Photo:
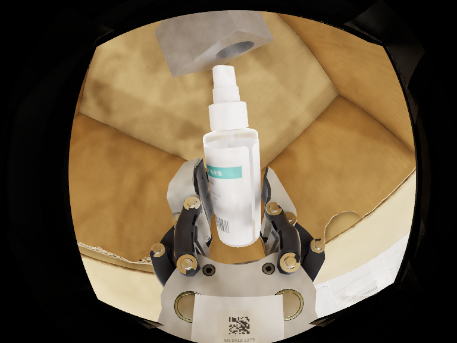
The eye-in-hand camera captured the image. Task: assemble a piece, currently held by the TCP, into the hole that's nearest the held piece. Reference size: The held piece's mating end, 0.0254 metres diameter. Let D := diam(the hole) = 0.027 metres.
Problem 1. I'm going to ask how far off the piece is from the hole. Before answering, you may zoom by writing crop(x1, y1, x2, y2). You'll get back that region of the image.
crop(120, 30, 330, 240)
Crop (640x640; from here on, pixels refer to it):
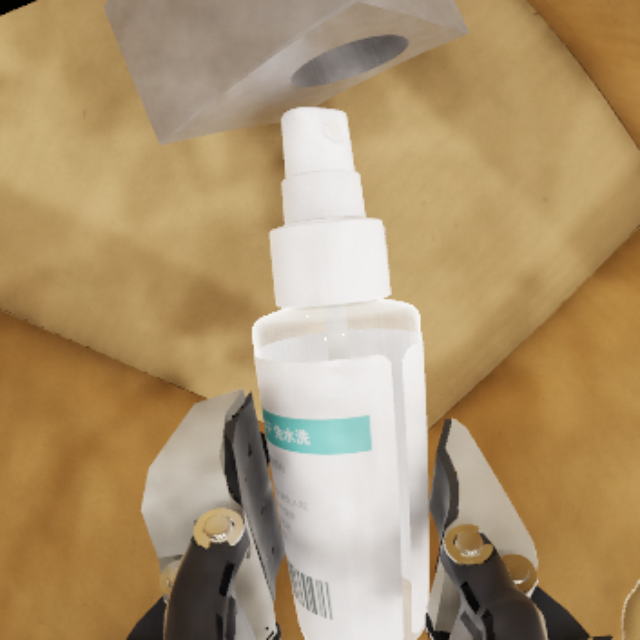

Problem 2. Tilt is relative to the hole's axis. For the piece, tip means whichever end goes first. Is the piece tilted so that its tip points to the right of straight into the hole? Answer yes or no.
yes

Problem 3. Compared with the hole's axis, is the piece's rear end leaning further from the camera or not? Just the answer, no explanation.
no

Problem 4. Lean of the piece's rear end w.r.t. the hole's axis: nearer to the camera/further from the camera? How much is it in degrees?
nearer, 7°

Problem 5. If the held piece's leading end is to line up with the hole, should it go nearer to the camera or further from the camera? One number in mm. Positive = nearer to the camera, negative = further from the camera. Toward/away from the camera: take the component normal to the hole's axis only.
6

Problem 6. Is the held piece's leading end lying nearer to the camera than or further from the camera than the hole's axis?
further

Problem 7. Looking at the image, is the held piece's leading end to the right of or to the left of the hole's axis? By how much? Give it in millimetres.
left, 12 mm

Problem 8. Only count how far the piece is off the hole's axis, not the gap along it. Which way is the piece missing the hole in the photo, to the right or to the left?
It's missing it to the left.

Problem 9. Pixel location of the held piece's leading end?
(313, 113)

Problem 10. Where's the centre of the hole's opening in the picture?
(350, 61)

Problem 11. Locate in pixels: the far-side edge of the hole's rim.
(353, 76)

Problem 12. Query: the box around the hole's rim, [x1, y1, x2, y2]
[290, 35, 409, 87]

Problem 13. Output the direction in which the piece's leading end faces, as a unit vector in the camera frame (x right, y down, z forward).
[-0.10, -0.93, -0.34]

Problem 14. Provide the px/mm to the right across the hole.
4.6

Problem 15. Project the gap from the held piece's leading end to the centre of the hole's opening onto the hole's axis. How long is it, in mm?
7 mm

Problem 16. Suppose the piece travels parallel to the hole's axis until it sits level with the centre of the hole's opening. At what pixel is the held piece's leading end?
(302, 87)
